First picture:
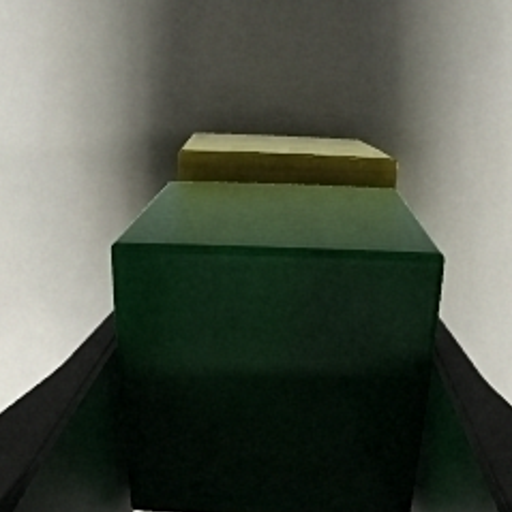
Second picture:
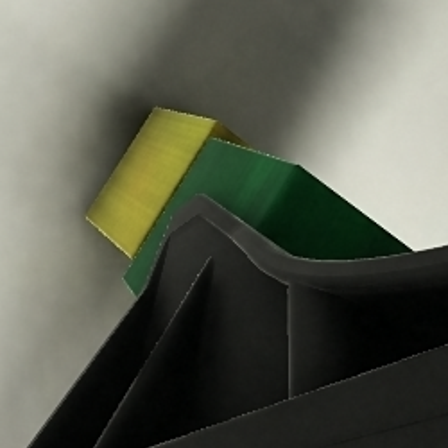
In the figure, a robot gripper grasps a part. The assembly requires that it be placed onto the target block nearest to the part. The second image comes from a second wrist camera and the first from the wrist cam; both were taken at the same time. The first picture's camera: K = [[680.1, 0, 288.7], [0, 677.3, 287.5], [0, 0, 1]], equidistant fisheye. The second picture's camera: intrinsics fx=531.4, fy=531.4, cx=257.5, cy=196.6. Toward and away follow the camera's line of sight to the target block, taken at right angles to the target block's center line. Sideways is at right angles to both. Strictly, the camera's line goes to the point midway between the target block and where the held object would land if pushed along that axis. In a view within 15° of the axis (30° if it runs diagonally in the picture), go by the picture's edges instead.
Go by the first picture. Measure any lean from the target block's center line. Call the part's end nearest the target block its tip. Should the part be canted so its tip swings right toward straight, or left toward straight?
Left
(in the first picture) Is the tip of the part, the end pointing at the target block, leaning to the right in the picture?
Yes
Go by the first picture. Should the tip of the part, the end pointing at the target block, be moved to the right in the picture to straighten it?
No
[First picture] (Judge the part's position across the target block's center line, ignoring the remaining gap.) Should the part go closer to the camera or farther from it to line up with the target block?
Closer
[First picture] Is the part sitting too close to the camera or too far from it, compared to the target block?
Too far
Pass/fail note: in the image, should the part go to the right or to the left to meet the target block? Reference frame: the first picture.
To the right
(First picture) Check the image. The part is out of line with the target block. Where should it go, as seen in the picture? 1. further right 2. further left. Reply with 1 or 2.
1
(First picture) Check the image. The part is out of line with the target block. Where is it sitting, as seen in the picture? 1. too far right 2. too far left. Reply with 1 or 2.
2
